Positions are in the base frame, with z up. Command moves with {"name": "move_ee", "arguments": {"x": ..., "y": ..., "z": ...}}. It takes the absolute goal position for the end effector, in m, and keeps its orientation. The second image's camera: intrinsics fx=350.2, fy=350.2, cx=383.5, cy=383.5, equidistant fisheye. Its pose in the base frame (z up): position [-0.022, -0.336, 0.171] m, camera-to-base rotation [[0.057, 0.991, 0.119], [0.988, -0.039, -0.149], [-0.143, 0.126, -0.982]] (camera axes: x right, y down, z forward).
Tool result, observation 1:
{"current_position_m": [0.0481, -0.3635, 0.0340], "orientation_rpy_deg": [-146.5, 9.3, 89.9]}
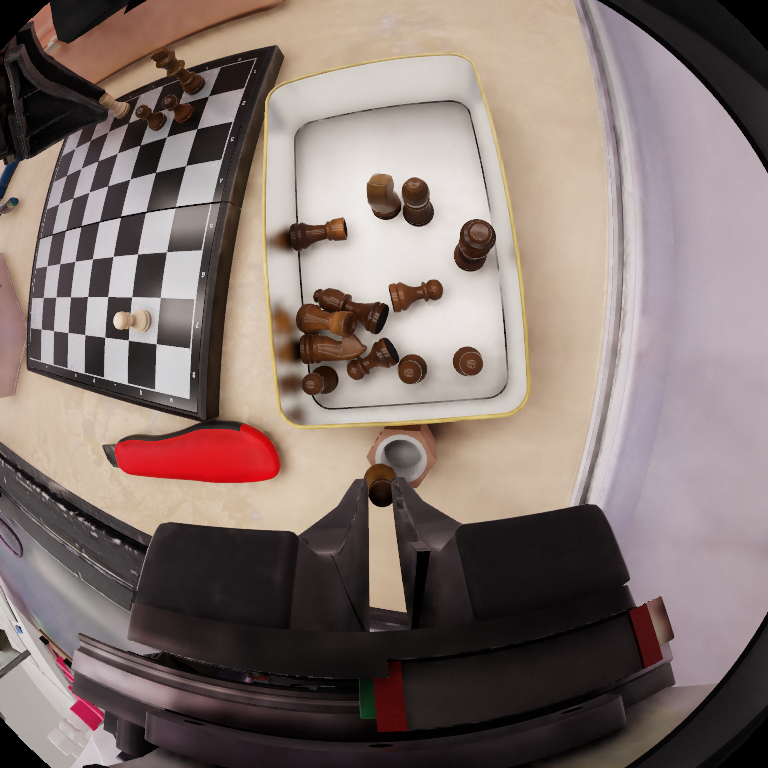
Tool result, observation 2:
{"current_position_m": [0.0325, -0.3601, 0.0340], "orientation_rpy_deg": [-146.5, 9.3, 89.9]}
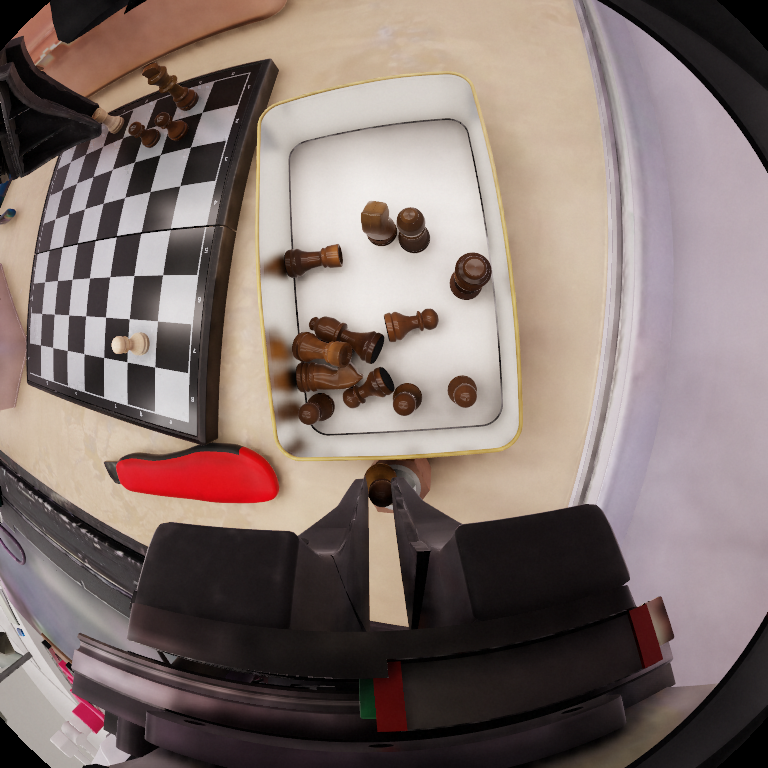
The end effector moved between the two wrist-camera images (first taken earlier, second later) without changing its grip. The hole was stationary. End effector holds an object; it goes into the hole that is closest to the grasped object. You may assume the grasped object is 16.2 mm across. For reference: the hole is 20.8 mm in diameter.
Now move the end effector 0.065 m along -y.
{"name": "move_ee", "arguments": {"x": 0.0325, "y": -0.4251, "z": 0.0340}}

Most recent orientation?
[-146.5, 9.3, 89.9]
